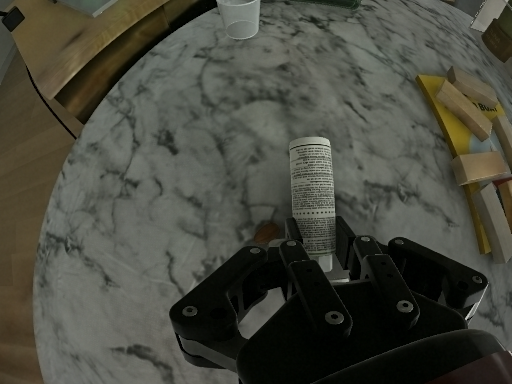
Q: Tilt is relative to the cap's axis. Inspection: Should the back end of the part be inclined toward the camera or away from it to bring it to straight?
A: The back end should be inclined 12.6° away from the camera.
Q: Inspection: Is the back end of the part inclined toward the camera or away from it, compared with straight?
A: The back end is inclined 12.6° toward the camera.
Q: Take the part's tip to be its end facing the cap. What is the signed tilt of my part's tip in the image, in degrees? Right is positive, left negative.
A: -3.0°
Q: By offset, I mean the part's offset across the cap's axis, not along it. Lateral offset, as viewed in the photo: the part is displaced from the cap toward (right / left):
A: Left
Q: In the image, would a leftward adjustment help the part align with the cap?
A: No
